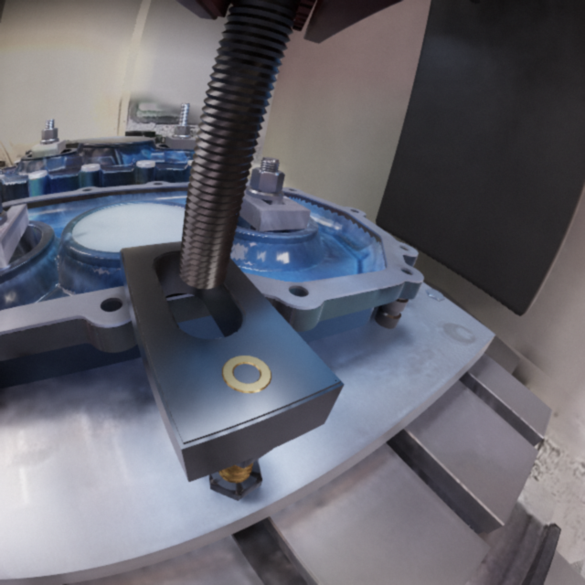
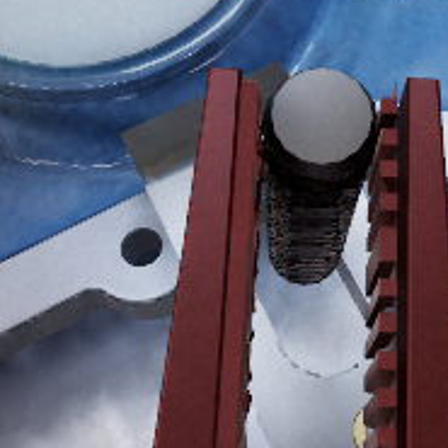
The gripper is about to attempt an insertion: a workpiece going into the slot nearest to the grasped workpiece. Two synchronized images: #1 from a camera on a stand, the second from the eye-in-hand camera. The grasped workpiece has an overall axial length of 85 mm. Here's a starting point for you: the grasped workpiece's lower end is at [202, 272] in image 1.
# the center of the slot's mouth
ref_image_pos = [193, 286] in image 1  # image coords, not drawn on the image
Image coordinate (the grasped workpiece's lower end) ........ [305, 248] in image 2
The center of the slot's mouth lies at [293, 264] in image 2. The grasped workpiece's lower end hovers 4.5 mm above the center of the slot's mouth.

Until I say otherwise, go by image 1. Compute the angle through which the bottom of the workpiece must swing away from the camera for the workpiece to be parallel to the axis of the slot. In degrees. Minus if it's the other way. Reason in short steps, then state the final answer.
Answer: If it were straight, the workpiece would be seen about 60° from end-on
It's seen about 50° from end-on
Its upper end leans 60 - 50 = 10° toward the camera, so its bottom points away from the camera
Answer: -10
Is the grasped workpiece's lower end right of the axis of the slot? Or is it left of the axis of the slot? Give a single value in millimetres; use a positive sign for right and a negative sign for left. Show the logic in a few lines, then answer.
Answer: Bottom at [202, 272], slot at [193, 286]
Gap along the axis ≈ 4.5 mm
Pushed straight in, it lands at [202, 284]
Its miss has a component of 8.8 px right
Scale that way ≈ 3.14 px/mm
Offset = 8.8 / 3.14 = 2.8 mm
Answer: 2.8
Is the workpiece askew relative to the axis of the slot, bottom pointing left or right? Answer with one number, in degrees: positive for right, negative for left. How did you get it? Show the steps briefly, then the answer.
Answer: Bottom at [202, 272]
50 mm back along its center line: [235, 105]
If it were straight, that would be at [220, 101]
The difference has a component of 13.4 px right
At about 4.14 px/mm, that's 13.4 / 4.14 = 3.2 mm
Its upper end leans asin(3.2 / 50) = 4° that way, so its bottom points left
Answer: -4
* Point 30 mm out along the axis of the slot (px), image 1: [198, 191]
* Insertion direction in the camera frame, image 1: [-0.19, 0.83, 0.52]
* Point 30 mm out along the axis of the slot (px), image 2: [281, 206]
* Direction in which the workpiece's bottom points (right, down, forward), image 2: [-0.08, 0.33, 0.94]
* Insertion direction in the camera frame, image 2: [0.01, 0.48, 0.88]
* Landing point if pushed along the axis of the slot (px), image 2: [306, 256]
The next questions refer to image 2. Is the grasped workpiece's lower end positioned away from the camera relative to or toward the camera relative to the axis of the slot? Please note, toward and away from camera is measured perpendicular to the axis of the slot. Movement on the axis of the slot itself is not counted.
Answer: Away
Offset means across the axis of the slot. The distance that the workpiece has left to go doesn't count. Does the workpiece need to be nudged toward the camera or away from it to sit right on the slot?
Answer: Toward it
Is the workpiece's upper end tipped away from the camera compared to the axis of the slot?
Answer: No
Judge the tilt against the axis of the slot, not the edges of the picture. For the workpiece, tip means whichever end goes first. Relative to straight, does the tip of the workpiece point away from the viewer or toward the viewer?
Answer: away
